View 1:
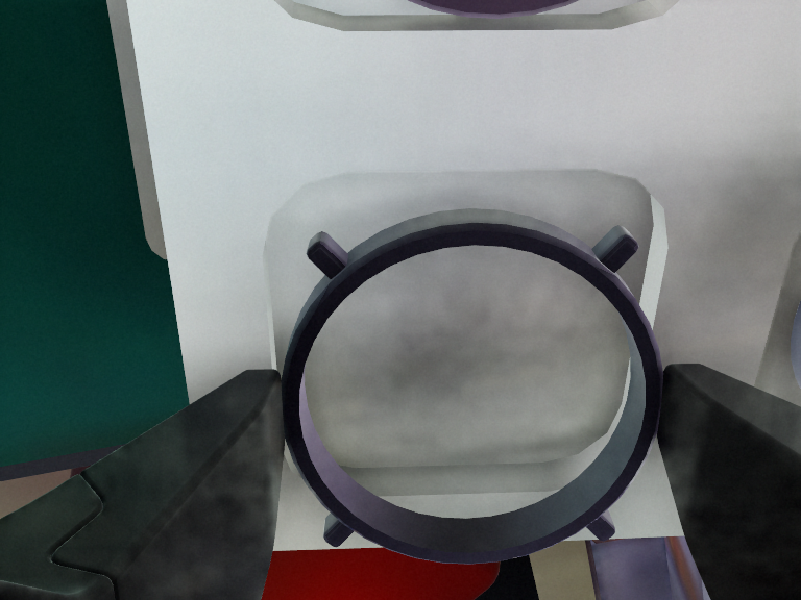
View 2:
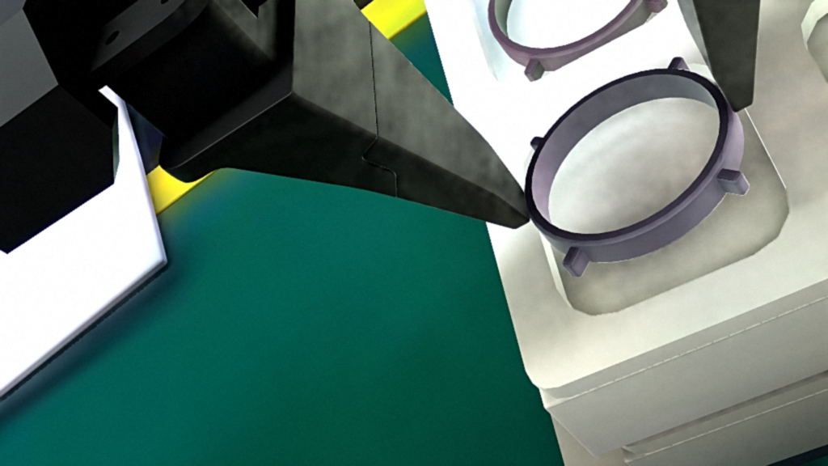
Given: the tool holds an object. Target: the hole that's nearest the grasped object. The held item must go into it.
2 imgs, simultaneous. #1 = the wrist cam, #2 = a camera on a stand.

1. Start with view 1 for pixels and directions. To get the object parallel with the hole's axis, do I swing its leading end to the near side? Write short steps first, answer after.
Leading end at (467, 381)
10 mm back along its center line: (474, 419)
If it were straight, that would be at (477, 432)
The difference has a component of 12.2 px to the near side
At about 6.48 px/mm, that's 12.2 / 6.48 = 1.9 mm
Its rear end leans asin(1.9 / 10) = 11° that way, so its leading end points to the far side
So: yes

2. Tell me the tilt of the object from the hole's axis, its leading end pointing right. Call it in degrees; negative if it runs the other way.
1

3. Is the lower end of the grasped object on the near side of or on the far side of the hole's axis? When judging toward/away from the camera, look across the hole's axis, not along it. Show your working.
View 1: leading end at (467, 381), hole at (462, 348)
View 2: leading end at (636, 173), hole at (644, 184)
Let g be the gap along the axis, d the offset away from view 1's camera, and s the offset to the right in view 1
s ≈ -0.2 mm
In view 1 it looks 4.3 mm out along the axis: 0.59 g + 0.81 d = 4.3
In view 2 it looks 2.8 mm out along the axis: 0.59 g - 0.8 d + 0.04 s = 2.8
Solving: g = 6.0 mm, d = 0.9 mm
So: far side
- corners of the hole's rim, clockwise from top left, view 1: (254, 169), (685, 164), (622, 489), (279, 500)
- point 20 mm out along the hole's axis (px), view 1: (482, 449)
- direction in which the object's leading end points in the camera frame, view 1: [-0.01, -0.37, 0.93]
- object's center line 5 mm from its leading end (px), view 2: (625, 158)
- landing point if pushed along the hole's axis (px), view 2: (645, 187)
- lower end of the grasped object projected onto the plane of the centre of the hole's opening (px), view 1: (462, 354)
